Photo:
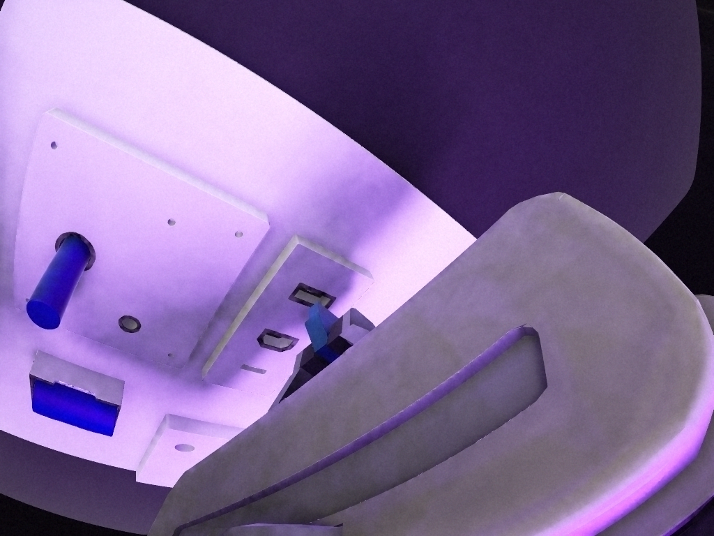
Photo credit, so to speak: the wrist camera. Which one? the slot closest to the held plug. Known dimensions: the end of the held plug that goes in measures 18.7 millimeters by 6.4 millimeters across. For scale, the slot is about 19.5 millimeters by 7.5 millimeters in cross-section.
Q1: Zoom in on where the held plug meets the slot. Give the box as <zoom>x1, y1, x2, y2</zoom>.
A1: <zoom>250, 270, 360, 380</zoom>
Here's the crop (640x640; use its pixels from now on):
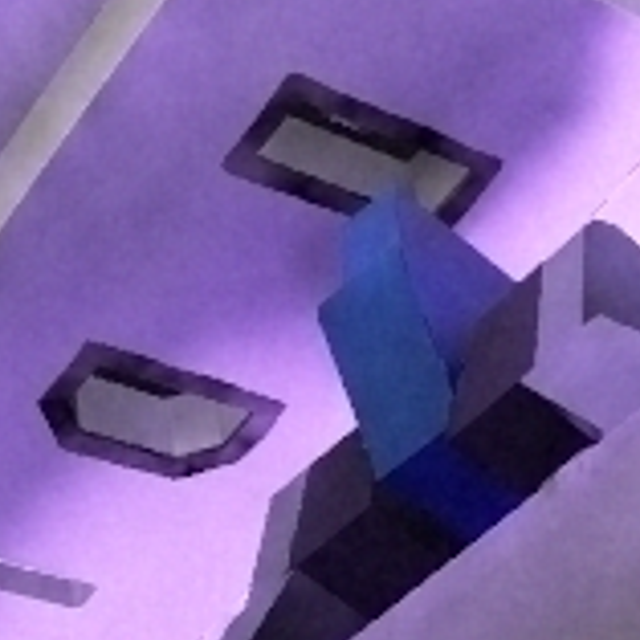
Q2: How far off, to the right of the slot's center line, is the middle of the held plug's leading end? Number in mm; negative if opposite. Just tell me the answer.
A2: +3.9
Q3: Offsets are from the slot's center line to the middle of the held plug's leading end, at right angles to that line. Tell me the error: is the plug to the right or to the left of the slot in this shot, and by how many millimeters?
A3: To the right, 3.9 millimeters
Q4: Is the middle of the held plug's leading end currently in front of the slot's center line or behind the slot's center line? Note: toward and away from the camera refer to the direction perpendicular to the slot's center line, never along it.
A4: behind
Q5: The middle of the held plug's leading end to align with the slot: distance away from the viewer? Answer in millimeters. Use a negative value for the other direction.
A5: -2.4
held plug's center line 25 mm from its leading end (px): (464, 464)
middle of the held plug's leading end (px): (444, 267)
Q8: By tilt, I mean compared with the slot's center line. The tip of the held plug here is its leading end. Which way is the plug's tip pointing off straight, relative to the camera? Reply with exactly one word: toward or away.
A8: away
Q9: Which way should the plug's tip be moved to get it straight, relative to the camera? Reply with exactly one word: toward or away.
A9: toward
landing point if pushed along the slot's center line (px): (413, 170)
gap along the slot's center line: 12.4 mm
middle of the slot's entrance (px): (366, 165)
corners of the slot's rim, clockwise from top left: (300, 99), (475, 171), (428, 225), (253, 158)
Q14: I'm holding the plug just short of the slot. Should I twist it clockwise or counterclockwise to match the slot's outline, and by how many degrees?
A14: Counterclockwise, 10.6 degrees.
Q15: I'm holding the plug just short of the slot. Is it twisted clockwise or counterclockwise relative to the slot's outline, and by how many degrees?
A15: Clockwise, 10.6 degrees.
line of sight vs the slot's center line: 43.9°
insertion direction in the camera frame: [-0.29, -0.60, 0.75]
